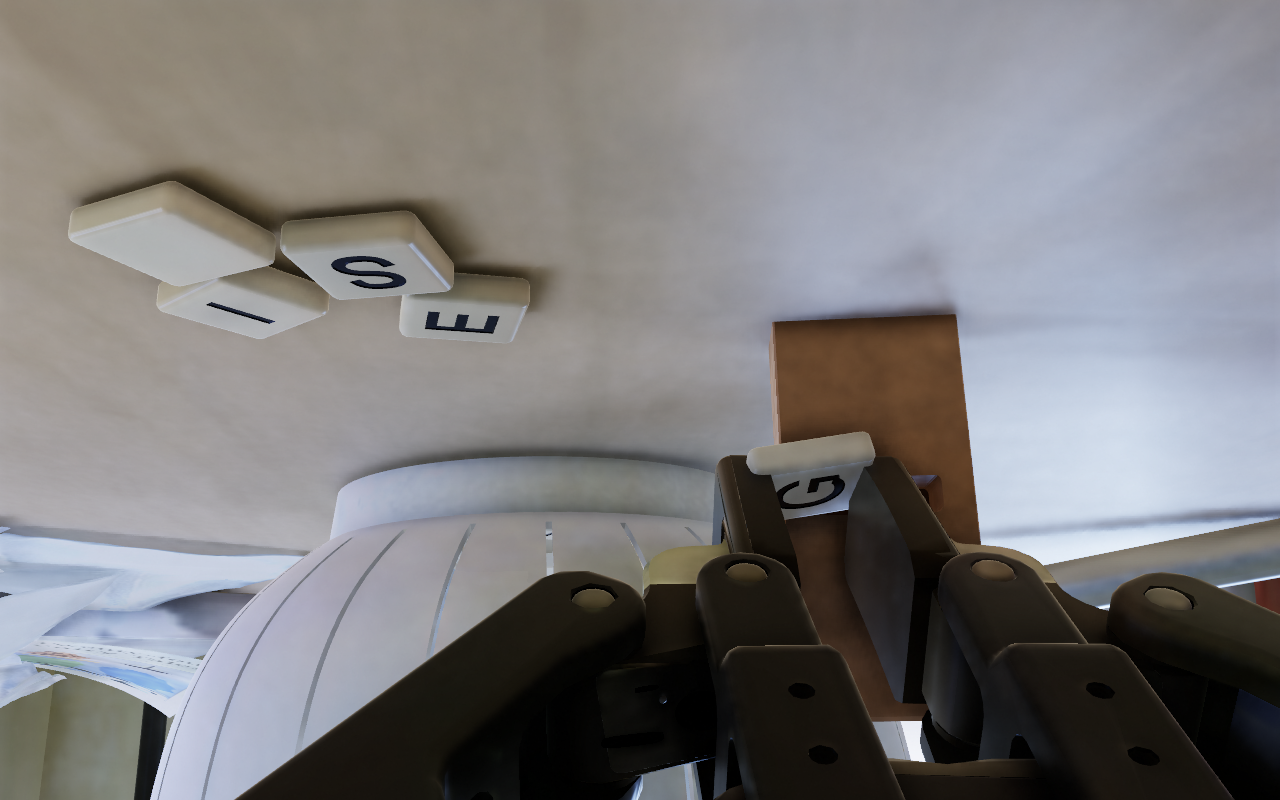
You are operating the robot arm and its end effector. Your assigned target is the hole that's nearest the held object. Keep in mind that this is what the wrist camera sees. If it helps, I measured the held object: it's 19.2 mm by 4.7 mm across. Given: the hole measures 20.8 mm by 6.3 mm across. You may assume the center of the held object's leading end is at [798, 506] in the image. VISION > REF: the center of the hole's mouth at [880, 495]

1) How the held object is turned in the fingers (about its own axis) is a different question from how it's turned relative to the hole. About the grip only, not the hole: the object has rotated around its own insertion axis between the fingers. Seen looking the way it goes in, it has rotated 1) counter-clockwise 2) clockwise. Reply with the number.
1
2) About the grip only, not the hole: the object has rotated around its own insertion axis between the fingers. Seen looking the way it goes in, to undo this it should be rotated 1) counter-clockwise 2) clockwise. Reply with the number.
2
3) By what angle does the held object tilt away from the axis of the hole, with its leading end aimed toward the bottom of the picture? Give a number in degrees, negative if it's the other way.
15
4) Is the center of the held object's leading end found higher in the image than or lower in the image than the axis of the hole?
Lower
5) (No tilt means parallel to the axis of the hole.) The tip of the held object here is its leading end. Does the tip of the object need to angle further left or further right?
Further right
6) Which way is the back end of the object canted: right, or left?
It's canted right.
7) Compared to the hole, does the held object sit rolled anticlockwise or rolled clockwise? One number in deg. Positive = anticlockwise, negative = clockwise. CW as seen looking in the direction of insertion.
9
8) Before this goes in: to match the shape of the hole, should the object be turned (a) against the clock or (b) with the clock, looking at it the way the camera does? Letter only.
b
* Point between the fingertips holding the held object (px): [802, 513]
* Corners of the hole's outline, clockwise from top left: [816, 478], [941, 474], [944, 511], [819, 515]
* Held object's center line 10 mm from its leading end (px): [805, 479]
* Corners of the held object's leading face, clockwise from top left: [738, 502], [850, 485], [858, 510], [744, 528]
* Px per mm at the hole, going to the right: 6.0
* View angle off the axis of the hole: 14°
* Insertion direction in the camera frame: [0.07, 0.28, 0.96]
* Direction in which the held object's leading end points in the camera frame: [0.01, 0.52, 0.85]
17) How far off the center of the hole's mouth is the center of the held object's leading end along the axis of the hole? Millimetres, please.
Can't tell exactly from nearly end-on: roughly 0 to 12 mm. A side view would help.
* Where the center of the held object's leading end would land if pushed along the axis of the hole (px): [796, 509]
